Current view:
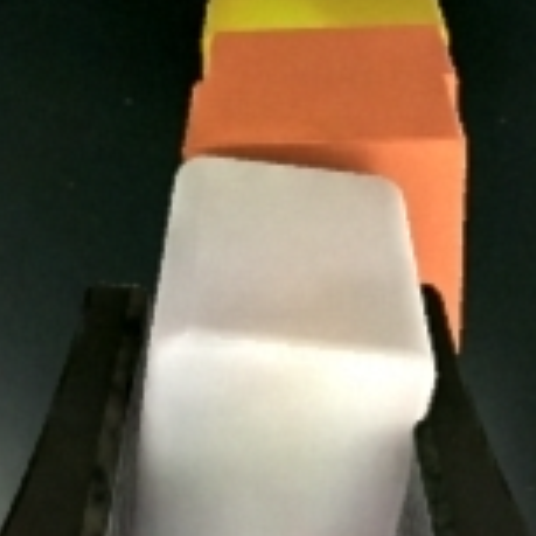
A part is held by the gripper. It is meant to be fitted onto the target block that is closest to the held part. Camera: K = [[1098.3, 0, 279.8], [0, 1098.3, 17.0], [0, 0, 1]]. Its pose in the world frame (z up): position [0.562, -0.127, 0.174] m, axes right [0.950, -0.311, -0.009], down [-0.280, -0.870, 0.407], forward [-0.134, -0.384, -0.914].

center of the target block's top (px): [327, 264]
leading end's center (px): [275, 275]
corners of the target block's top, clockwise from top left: [180, 144], [468, 135], [460, 373], [201, 379]
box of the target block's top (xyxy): [180, 135, 468, 379]
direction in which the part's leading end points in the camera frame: [0.00, -0.41, 0.91]
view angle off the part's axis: 37 degrees
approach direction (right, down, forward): [0.01, -0.41, 0.91]
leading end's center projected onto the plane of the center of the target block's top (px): [275, 263]
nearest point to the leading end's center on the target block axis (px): [328, 276]
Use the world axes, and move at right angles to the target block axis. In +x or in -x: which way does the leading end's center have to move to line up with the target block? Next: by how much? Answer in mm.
+x, 6.0 mm
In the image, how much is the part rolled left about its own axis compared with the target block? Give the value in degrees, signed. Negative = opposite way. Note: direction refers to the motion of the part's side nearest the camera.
-10
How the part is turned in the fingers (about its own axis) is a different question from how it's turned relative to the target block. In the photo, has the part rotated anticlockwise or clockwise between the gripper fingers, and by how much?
It has rotated 9° clockwise between the fingers.
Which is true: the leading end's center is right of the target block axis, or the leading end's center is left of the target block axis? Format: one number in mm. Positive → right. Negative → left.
-6.4
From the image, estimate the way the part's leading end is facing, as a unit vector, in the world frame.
[-0.01, 0.00, -1.00]
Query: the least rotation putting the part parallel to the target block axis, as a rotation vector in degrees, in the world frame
[0, -1, 0]
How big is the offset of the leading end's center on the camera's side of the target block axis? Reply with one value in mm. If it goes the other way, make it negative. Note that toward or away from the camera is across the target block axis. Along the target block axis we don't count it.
0.3
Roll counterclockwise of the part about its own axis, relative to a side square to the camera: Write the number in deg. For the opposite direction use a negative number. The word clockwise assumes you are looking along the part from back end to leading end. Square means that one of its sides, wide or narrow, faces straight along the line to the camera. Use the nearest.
-7
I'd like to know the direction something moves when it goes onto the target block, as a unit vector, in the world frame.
[0.00, 0.00, -1.00]
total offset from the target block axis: 6.4 mm
